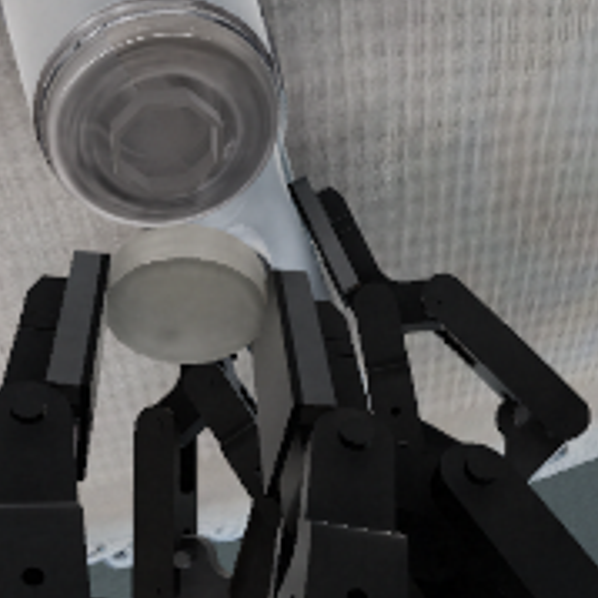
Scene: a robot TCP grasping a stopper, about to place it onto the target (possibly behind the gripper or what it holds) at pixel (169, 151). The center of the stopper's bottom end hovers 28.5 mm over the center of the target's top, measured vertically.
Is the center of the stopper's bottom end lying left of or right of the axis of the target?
left

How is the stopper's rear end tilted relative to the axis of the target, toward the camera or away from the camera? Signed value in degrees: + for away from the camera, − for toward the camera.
3

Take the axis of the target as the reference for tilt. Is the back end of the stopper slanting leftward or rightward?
It slants leftward.

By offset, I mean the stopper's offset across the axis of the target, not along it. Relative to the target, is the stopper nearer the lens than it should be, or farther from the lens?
Farther

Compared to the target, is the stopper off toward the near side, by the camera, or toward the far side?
Toward the far side, 11.0 mm.

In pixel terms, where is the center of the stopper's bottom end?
(185, 282)

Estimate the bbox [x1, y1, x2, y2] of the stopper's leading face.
[106, 224, 265, 333]

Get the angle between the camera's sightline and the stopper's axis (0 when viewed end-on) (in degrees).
47

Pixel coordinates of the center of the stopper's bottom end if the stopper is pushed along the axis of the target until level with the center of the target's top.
(165, 195)
